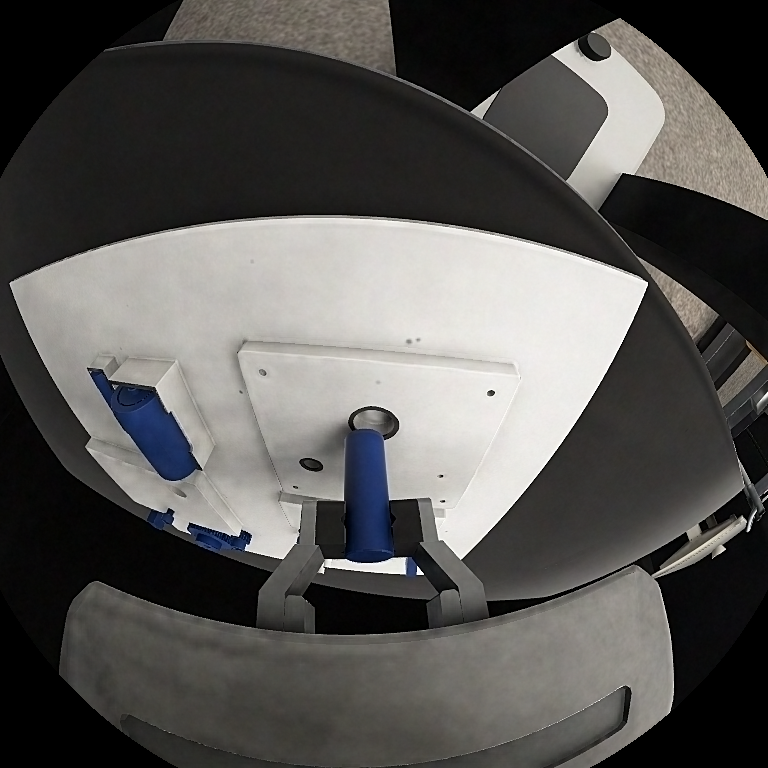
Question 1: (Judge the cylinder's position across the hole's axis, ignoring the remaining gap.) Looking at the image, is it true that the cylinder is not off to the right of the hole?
Yes
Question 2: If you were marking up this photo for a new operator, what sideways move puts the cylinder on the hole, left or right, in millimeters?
Right, 3.1 mm
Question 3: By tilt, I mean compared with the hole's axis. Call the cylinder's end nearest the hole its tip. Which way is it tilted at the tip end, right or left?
left
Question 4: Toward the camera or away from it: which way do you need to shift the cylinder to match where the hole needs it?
Toward
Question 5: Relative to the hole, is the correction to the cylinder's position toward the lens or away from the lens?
Toward the lens
